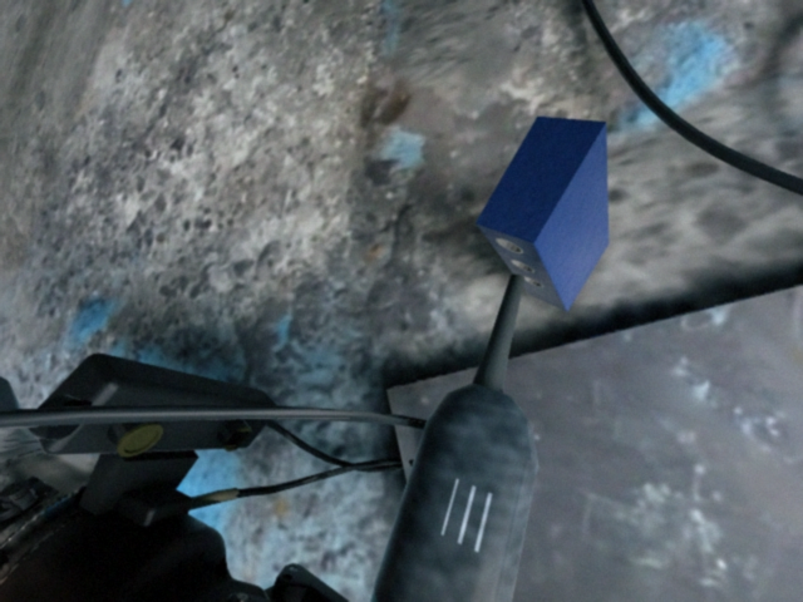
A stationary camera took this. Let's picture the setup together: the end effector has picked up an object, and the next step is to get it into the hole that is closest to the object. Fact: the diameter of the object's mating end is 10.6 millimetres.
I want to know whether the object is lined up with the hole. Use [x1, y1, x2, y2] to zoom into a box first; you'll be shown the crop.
[440, 230, 570, 360]
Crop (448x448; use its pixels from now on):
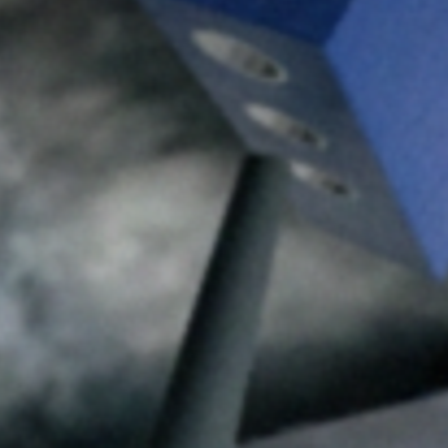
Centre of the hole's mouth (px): (284, 126)
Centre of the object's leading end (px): (267, 165)
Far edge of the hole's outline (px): (280, 133)
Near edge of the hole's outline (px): (288, 118)
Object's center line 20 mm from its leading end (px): (235, 281)
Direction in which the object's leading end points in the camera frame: [0.35, -0.88, 0.31]
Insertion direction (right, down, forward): [0.50, -0.86, -0.05]
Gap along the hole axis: 5.6 mm
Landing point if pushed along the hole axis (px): (286, 134)
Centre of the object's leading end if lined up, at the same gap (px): (264, 158)

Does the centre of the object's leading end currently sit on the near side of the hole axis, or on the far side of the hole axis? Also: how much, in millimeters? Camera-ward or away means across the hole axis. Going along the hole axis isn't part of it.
Unclear from this view: probably between 6.0 mm to the near side and 6.0 mm to the far side. I'd look again from closer, or from another side.

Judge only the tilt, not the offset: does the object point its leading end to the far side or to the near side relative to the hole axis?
Far side

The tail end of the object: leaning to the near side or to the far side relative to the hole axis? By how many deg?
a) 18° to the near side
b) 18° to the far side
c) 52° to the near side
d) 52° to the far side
a

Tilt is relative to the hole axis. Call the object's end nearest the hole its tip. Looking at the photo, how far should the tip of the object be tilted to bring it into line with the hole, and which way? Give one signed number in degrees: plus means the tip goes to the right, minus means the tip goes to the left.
13°
